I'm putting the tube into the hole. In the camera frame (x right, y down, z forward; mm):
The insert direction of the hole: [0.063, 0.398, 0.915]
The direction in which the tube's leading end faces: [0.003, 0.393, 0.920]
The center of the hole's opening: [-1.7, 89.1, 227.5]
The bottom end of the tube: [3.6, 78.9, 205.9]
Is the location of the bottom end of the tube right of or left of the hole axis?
Right
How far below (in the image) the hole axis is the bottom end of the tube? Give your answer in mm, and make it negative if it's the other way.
-0.8
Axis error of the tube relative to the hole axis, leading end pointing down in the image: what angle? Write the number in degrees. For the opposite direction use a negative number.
0
